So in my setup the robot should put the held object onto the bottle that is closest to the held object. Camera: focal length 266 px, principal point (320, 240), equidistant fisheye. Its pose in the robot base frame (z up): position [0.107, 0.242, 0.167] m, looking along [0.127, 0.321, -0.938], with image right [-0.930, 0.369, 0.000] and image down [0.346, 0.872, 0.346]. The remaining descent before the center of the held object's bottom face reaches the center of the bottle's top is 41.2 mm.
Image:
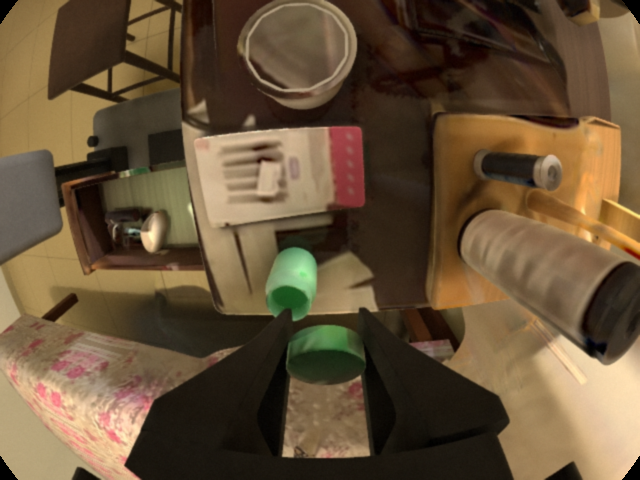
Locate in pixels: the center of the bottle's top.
(288, 304)
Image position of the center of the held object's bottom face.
(325, 346)
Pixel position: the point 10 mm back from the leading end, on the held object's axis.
(326, 368)
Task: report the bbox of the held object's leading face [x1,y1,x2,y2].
[288, 324, 362, 363]
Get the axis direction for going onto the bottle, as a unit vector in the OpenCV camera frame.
[0.00, -0.35, 0.94]
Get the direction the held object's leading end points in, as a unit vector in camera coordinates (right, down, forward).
[0.00, -0.57, 0.82]
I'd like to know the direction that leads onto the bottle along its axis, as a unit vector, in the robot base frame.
[0.00, 0.00, -1.00]
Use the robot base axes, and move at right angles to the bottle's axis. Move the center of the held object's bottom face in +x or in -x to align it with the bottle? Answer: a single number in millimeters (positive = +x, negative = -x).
20.8
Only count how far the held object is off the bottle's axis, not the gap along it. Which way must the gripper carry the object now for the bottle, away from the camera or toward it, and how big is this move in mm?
Away from the camera, 9.4 mm.
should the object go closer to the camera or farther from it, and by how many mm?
farther from the camera, 9.4 mm
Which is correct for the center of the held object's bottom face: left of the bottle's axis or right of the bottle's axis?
Right
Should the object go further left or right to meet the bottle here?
left
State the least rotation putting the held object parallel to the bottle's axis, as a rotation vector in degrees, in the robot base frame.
[14, -5, 0]
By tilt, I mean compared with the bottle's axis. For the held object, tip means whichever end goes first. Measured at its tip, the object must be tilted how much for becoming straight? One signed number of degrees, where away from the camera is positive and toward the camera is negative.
+14.4°
